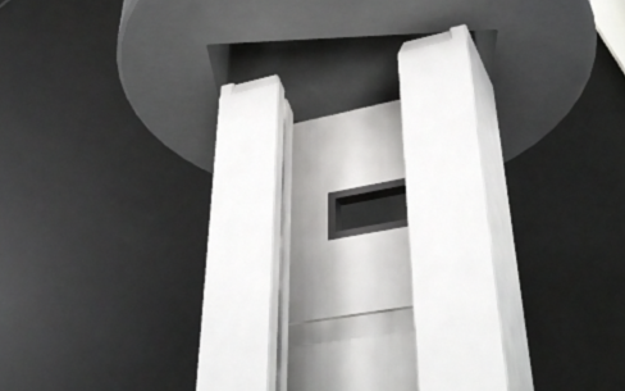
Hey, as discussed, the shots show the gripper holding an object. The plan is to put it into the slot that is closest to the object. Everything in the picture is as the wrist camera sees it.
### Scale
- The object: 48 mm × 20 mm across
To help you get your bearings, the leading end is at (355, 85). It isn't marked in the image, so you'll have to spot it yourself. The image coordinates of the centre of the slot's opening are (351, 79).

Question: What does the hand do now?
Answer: Turn the object 19° clockwise, as seen from its back end. Then slide it straight in.
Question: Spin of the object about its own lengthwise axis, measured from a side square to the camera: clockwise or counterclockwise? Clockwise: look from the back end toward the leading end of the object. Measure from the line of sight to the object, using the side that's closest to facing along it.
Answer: counterclockwise
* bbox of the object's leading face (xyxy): [220, 22, 493, 138]
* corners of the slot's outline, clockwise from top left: (206, 44), (498, 29), (486, 112), (224, 123)
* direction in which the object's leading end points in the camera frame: [0.04, -0.81, 0.58]
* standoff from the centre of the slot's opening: 1 mm
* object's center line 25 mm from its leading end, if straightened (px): (360, 197)
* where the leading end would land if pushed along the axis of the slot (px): (355, 80)
